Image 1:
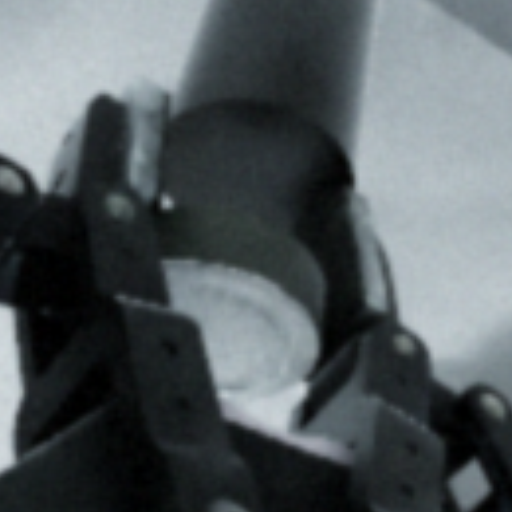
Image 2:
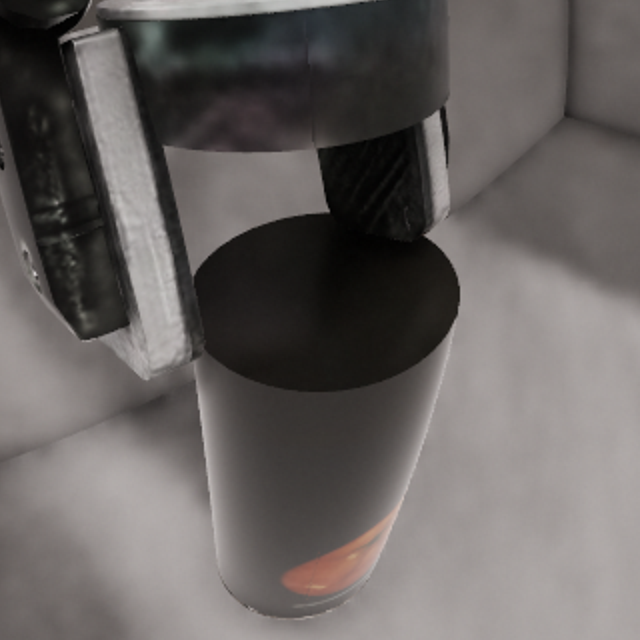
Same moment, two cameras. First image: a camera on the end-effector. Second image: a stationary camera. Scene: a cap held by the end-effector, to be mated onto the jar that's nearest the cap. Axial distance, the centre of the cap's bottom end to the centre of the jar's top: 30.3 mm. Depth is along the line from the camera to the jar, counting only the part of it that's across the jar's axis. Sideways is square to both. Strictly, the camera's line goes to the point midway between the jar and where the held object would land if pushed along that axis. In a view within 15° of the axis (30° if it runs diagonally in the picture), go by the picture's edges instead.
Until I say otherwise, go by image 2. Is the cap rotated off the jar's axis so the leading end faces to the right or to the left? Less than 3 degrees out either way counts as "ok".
ok
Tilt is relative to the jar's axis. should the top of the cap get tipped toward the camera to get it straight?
yes
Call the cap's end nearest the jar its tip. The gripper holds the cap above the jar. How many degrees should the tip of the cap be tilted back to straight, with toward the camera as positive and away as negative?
-4°
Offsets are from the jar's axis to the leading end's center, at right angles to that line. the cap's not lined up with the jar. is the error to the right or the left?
to the left
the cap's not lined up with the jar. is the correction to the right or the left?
to the right
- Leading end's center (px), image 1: (208, 281)
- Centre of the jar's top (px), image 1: (252, 176)
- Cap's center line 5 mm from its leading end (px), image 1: (204, 304)
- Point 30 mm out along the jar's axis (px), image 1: (223, 296)
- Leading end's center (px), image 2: (280, 89)
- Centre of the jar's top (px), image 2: (323, 285)
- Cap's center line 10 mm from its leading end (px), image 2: (272, 4)
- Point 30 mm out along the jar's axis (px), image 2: (317, 84)
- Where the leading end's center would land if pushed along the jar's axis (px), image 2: (291, 292)
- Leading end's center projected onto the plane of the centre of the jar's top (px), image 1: (240, 160)
